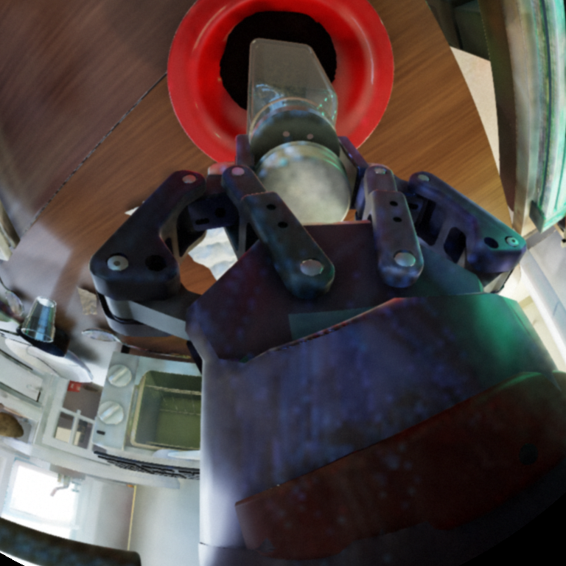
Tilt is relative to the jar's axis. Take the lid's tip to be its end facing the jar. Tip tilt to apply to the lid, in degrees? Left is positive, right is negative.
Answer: -3°

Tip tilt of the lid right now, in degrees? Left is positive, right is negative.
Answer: +3°

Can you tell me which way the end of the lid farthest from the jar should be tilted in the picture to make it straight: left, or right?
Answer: Left

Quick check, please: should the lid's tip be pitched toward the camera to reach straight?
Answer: Yes

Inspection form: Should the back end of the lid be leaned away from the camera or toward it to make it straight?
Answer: The back end should be leaned 5° away from the camera.

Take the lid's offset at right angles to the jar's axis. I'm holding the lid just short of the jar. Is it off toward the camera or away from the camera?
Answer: It's off away from the camera.
